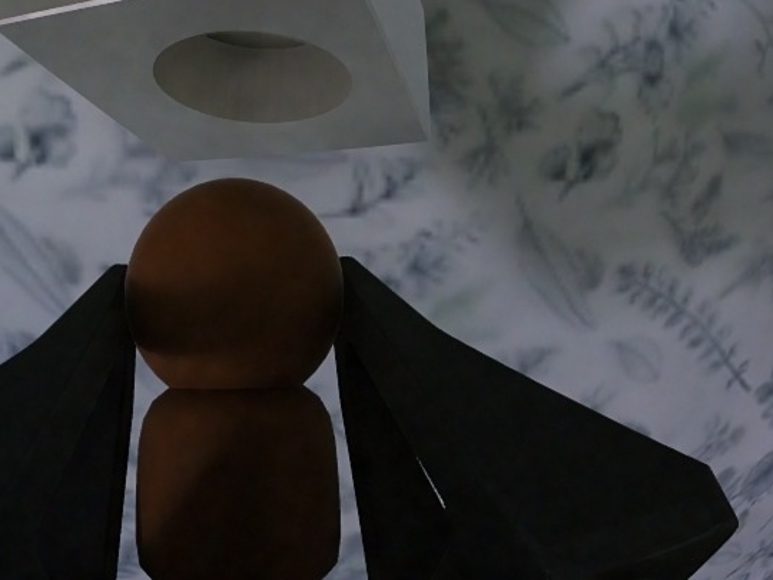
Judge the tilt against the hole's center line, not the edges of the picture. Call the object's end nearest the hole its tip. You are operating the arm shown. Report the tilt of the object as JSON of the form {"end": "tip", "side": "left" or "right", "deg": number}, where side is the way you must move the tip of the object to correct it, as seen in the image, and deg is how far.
{"end": "tip", "side": "right", "deg": 7}

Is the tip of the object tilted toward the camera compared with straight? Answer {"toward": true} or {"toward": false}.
{"toward": true}

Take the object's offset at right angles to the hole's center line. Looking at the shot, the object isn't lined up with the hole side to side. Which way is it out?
Left

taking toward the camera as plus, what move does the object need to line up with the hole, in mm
+1.6 mm
